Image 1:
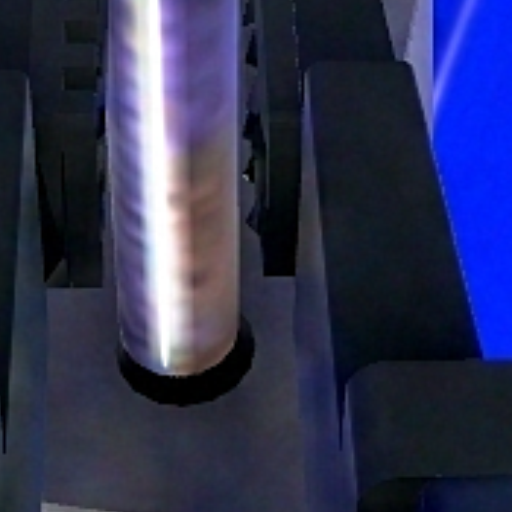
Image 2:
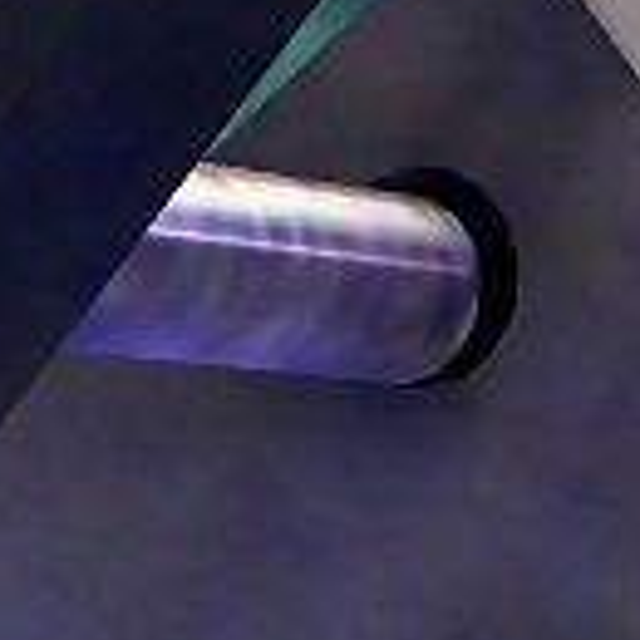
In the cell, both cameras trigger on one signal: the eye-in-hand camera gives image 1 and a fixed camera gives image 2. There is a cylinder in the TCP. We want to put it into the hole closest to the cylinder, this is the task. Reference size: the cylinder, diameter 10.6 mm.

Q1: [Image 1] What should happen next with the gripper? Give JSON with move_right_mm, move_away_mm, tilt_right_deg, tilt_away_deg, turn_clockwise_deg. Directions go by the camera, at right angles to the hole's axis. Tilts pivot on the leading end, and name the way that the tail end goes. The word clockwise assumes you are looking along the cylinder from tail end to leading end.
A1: {"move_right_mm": 0.4, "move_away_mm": -0.7, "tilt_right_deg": -4, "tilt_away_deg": -1, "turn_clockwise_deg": 0}
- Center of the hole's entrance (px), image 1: [185, 347]
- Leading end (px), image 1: [178, 332]
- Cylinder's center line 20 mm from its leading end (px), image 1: [173, 181]
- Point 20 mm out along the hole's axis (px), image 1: [166, 202]
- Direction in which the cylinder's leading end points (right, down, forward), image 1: [0.02, 0.78, 0.63]
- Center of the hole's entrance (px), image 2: [420, 277]
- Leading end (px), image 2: [406, 289]
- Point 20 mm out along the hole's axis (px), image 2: [234, 260]
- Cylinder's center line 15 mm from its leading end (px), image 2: [254, 270]
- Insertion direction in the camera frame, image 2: [0.45, 0.02, 0.89]
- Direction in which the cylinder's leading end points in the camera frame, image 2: [0.50, 0.05, 0.86]
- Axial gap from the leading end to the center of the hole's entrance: 0.15 cm
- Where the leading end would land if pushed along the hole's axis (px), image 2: [419, 291]
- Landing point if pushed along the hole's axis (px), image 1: [180, 342]
